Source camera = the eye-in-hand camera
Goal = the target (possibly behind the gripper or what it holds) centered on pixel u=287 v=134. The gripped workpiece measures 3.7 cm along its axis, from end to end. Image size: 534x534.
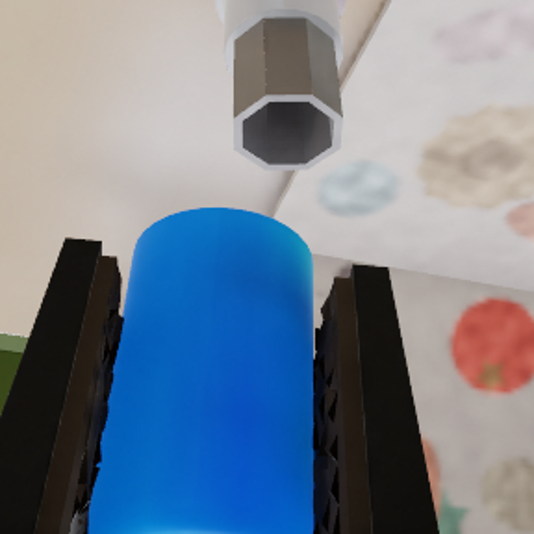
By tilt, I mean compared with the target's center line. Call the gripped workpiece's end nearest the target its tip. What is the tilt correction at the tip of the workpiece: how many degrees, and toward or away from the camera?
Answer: 2° away from the camera

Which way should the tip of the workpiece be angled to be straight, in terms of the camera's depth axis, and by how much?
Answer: Away from the camera, 2°

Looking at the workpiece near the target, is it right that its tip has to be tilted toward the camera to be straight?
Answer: No

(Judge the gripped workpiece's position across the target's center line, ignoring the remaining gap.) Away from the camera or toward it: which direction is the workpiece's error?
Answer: Toward the camera.

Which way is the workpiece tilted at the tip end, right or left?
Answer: Right

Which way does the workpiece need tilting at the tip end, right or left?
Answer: Left

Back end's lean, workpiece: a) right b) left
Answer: b

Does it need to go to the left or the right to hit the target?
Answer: right

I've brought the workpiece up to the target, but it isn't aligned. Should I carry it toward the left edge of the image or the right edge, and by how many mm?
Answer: The right edge, 10 mm

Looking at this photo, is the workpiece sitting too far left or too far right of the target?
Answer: It's sitting too far left.
